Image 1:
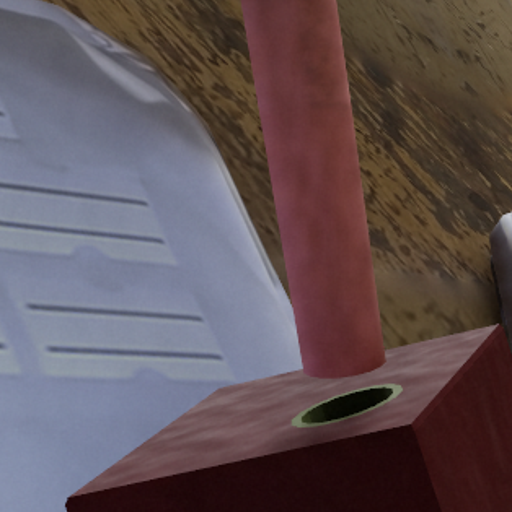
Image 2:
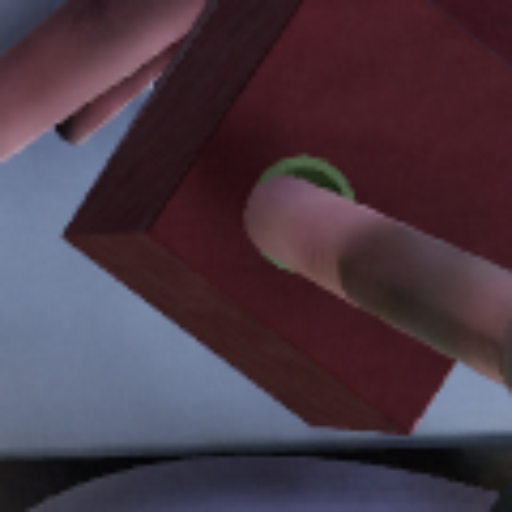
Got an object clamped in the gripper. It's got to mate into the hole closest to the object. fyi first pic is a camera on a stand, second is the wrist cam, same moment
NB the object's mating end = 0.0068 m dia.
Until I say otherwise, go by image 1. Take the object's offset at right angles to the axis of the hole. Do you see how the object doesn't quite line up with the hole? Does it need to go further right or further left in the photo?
It needs to go further left.
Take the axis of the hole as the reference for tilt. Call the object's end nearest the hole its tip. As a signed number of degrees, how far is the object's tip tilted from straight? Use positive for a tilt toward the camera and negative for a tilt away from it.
-6°
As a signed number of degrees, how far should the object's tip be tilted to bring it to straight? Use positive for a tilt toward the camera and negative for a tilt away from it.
+6°
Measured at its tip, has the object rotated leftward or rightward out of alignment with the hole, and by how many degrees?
Leftward, 10°
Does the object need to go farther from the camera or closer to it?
Farther from the camera, by 3 mm.
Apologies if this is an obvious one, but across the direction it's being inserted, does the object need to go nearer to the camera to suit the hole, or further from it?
further
